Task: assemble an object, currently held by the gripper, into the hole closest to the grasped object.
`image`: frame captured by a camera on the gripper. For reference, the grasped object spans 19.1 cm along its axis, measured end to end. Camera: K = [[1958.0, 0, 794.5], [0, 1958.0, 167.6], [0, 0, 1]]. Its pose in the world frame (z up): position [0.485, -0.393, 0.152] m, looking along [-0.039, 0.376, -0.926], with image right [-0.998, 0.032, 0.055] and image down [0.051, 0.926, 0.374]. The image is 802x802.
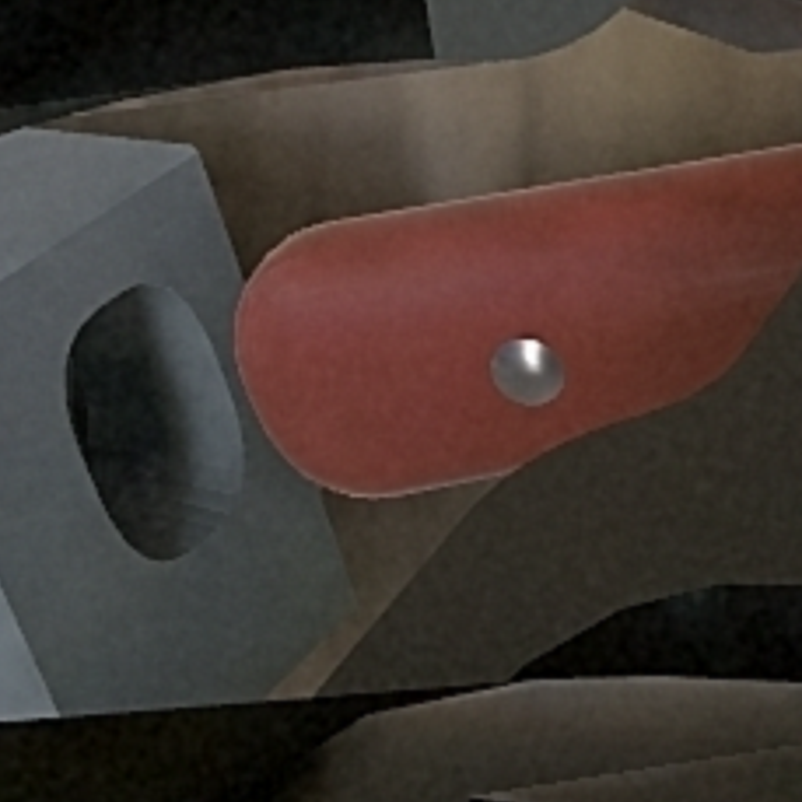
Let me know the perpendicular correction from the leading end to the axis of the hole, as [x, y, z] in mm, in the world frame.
[1.2, 2.9, 2.3]
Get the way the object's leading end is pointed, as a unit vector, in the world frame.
[0.96, 0.22, -0.18]
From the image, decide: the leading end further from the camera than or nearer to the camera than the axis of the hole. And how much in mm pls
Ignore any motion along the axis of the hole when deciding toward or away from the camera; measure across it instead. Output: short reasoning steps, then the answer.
Leading end at (260, 378), hole at (158, 423)
Gap along the axis ≈ 6.9 mm
Pushed straight in, it lands at (181, 363)
Its miss has a component of 6.9 px further from the camera
Scale that way ≈ 12.22 px/mm
Offset = 6.9 / 12.22 = 0.6 mm
Final answer: 0.6 mm further
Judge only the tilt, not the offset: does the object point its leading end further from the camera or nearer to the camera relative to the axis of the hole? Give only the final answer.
nearer
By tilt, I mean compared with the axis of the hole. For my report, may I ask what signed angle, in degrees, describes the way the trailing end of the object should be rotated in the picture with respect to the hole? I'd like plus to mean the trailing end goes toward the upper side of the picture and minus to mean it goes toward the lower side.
-19°
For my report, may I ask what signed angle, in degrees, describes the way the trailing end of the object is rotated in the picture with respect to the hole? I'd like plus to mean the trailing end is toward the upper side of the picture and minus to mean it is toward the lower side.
+19°
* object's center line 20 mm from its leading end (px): (567, 324)
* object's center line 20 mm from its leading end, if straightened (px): (518, 427)
